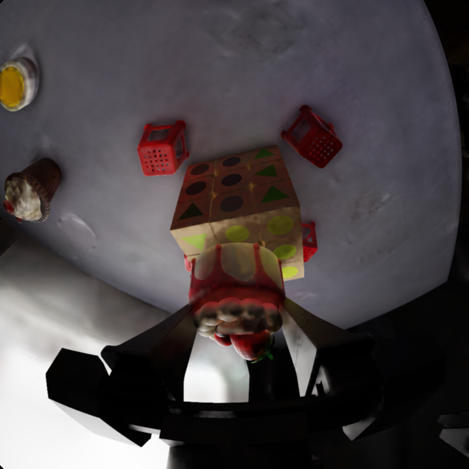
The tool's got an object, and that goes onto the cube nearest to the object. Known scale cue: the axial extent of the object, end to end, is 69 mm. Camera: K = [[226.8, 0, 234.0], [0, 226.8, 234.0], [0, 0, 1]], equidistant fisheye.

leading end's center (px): [235, 269]
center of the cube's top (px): [246, 259]
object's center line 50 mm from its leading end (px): [237, 334]
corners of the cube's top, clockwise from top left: [168, 231], [301, 204], [304, 278], [211, 292]
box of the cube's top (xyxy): [168, 204, 304, 292]
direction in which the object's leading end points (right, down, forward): [-0.03, -0.73, 0.68]
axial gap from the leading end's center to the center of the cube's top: 9.3 mm
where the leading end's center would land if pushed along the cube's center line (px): [235, 259]
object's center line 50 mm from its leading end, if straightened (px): [236, 334]
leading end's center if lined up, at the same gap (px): [247, 269]
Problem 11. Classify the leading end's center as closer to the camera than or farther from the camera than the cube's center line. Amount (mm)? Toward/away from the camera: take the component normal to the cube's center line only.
closer, 0.6 mm
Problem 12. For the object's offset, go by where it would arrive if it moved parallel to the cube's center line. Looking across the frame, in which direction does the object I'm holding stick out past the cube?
To the left.
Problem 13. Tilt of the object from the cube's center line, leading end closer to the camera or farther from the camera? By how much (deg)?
closer, 0.4 degrees
